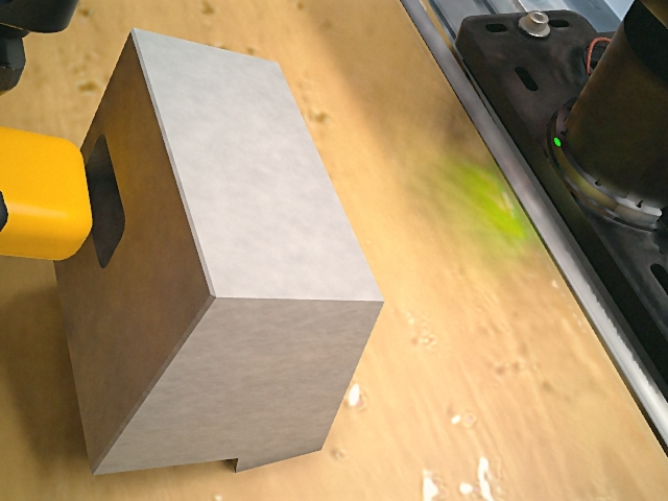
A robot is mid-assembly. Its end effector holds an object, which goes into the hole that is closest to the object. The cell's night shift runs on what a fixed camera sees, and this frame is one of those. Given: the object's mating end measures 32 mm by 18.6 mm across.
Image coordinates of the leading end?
(81,201)

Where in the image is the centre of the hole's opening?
(102,200)

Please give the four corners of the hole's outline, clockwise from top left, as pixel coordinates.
(102,126), (127,226), (101,276), (80,178)

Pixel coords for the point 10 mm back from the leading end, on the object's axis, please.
(41,195)

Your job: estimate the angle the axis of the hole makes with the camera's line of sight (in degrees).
71

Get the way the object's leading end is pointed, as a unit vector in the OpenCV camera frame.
[0.78, 0.11, 0.62]

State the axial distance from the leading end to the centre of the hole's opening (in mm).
5.2

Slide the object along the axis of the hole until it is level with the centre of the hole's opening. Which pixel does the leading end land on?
(102,203)

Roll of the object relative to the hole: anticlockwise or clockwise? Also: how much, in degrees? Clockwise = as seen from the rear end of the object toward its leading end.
4° clockwise

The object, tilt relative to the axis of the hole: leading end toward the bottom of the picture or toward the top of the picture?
down

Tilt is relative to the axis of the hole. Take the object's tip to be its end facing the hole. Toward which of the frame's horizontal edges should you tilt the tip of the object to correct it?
Toward the top edge

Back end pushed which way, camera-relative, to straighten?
Away from the camera.

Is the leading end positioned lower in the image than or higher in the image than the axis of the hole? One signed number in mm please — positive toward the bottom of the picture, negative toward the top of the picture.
0.8

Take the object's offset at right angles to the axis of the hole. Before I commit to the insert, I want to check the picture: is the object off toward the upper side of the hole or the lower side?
It's off toward the lower side in the picture.
